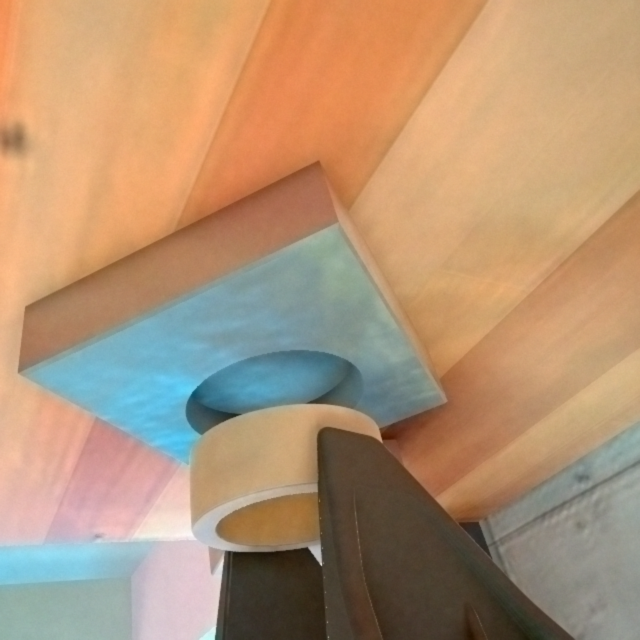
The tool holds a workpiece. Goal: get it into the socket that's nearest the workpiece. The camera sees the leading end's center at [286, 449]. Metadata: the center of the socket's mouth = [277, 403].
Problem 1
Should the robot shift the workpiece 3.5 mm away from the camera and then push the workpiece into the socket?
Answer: Not yet. Tilt the workpiece's tail end 3° right, pivoting on its leading end. Then make that move, and guide it straight in.
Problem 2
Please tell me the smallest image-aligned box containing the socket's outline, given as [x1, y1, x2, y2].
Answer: [185, 350, 363, 445]
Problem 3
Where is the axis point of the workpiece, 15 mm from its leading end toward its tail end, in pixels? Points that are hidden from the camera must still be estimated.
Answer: [295, 520]
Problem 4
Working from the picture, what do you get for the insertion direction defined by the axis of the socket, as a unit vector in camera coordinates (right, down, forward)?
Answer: [-0.20, -0.78, 0.59]
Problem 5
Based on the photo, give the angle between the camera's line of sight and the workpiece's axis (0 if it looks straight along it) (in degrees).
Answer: 67°
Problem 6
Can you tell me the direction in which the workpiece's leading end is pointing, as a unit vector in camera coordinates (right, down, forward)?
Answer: [-0.15, -0.81, 0.57]
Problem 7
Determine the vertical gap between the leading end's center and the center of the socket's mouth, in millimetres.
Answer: 13.2 mm
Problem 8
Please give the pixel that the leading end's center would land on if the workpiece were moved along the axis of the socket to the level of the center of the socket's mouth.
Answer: [276, 395]
